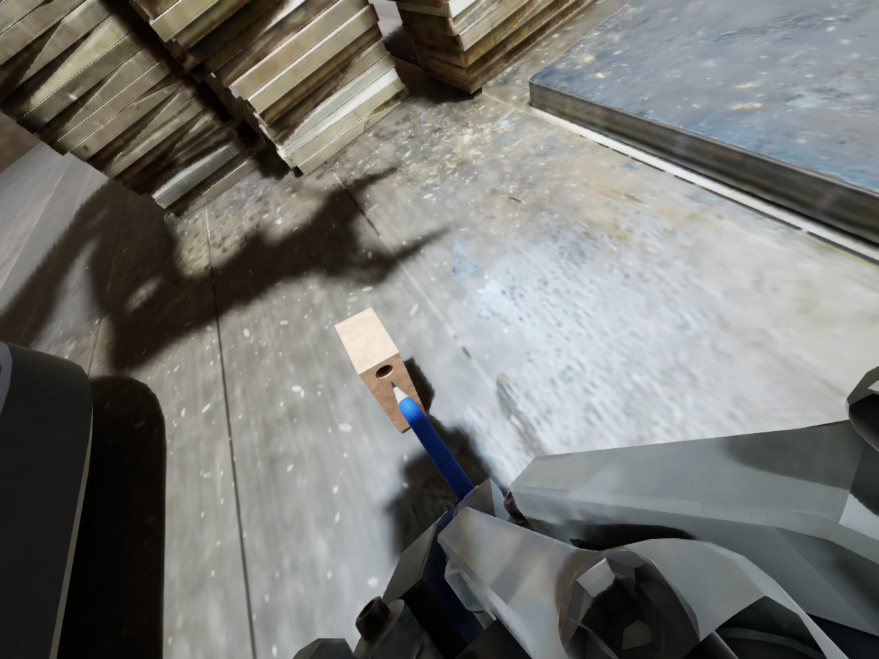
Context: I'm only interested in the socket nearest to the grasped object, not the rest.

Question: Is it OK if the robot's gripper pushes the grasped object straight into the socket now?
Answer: Not yet. Swing the grasped object's rear end 4° left, pivoting on its leading end. Shift the grasped object 9.7 mm toward the camera. Then slide it straight in.
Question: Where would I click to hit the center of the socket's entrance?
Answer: [384, 371]
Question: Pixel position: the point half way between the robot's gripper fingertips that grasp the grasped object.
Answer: [473, 499]
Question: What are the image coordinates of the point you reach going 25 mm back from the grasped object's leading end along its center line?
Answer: [420, 425]
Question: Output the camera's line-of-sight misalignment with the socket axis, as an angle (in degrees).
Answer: 56
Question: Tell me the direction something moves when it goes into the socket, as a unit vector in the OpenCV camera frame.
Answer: [-0.50, -0.65, 0.57]
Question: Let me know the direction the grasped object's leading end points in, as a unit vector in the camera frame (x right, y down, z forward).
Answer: [-0.57, -0.63, 0.53]
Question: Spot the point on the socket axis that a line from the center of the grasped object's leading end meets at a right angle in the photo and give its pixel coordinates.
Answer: [384, 372]
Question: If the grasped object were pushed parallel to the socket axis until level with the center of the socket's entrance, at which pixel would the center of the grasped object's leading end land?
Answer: [391, 381]
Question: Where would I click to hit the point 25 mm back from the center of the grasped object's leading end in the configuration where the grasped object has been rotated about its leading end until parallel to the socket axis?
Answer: [416, 426]
